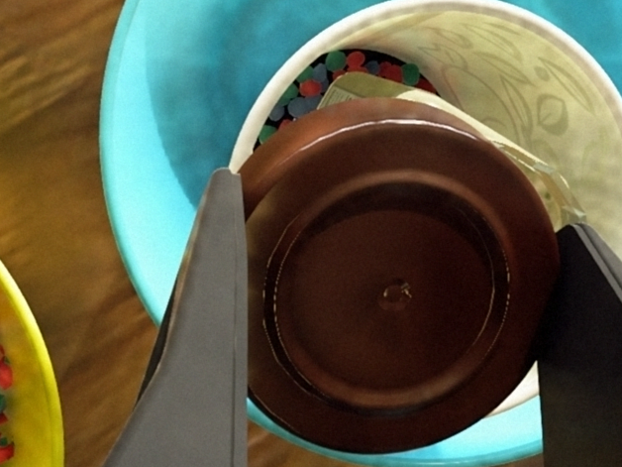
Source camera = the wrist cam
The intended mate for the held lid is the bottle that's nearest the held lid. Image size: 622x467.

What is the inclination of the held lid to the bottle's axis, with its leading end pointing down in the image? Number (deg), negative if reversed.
-7
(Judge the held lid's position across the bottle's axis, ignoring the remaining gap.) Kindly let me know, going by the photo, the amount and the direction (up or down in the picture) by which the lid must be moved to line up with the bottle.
Down, 9.5 mm
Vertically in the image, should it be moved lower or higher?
Lower
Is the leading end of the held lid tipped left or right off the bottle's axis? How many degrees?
0 degrees
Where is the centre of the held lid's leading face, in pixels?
(373, 260)
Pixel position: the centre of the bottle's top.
(486, 257)
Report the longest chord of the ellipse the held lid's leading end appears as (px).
333
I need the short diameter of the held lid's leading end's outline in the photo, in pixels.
307
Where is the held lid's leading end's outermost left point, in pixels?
(203, 269)
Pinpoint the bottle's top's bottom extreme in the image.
(485, 366)
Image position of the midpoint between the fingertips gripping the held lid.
(392, 208)
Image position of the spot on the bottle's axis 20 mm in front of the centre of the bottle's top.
(525, 287)
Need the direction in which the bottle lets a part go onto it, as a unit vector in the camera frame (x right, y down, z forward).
[-0.21, -0.10, 0.97]
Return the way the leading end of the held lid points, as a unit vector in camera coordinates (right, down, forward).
[-0.21, -0.23, 0.95]
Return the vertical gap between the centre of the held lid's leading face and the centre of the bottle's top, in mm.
35.8
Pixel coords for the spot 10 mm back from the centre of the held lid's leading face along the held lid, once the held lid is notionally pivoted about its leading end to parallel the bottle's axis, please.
(389, 279)
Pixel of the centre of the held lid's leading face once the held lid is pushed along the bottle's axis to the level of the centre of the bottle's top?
(331, 210)
